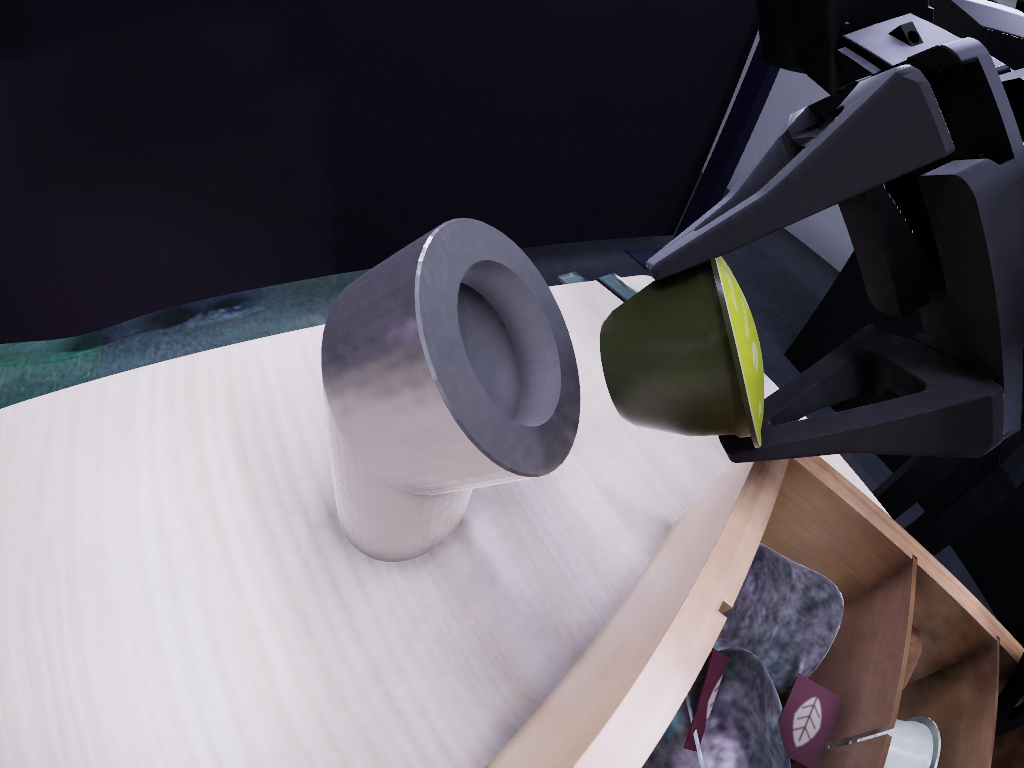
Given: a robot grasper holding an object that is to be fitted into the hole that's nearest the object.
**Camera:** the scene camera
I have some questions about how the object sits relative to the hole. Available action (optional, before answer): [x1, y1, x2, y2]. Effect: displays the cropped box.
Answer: [350, 180, 820, 650]
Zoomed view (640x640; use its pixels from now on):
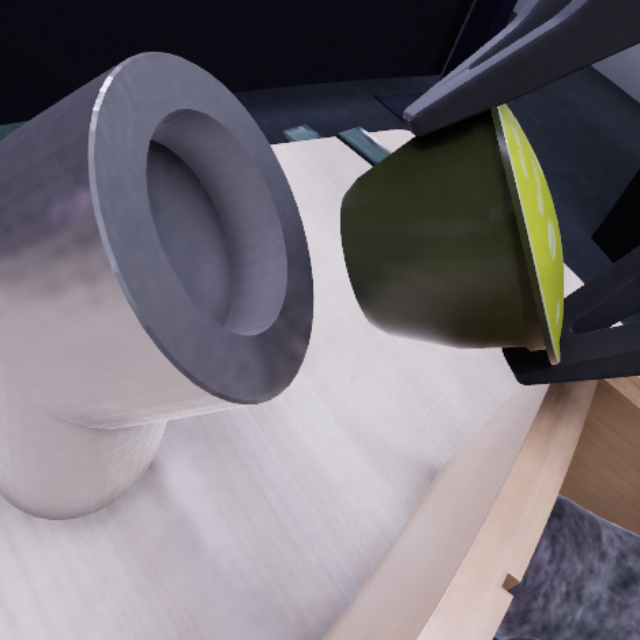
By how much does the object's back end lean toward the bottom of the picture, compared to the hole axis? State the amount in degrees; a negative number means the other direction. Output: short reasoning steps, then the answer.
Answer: Leading end at (364, 260)
30 mm back along its center line: (508, 226)
If it were straight, that would be at (505, 216)
The difference has a component of 10.4 px toward the bottom of the picture
At about 5.31 px/mm, that's 10.4 / 5.31 = 2.0 mm
Its back end leans asin(2.0 / 30) = 4° that way, so its leading end points toward the top of the picture
Answer: 4
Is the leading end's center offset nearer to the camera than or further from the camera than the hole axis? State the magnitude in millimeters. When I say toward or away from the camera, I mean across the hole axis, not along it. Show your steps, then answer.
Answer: Leading end at (364, 260), hole at (226, 218)
Gap along the axis ≈ 17.8 mm
Pushed straight in, it lands at (289, 282)
Its miss has a component of 39.3 px further from the camera
Scale that way ≈ 2.3 px/mm
Offset = 39.3 / 2.3 = 17.1 mm
Answer: further, 17.1 mm
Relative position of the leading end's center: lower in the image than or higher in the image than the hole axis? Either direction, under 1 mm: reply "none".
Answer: lower
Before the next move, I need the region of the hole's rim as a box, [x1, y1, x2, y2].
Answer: [146, 108, 286, 335]
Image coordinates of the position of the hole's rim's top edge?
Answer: (188, 108)
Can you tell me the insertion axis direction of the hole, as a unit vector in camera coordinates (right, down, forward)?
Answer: [-0.81, 0.26, 0.53]
